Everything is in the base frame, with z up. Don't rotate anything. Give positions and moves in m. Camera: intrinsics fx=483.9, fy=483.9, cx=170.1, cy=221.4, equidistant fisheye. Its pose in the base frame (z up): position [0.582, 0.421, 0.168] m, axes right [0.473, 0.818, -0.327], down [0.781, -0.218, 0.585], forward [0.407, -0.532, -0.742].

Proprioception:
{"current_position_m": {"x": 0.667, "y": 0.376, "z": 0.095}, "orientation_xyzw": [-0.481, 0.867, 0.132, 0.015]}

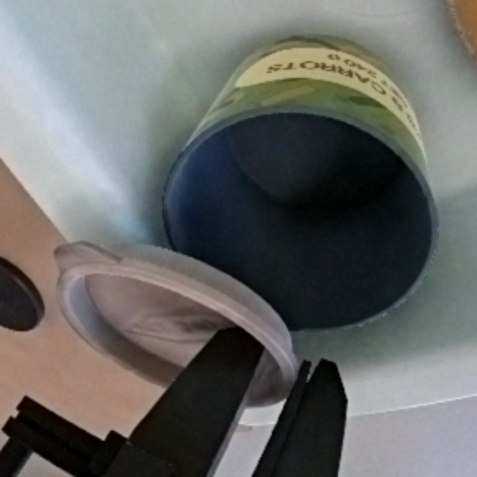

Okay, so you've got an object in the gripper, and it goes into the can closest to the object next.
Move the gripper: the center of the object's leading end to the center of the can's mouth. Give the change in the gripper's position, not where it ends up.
{"x": -0.012, "y": 0.034, "z": -0.007}

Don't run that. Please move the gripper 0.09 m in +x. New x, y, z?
{"x": 0.757, "y": 0.376, "z": 0.095}
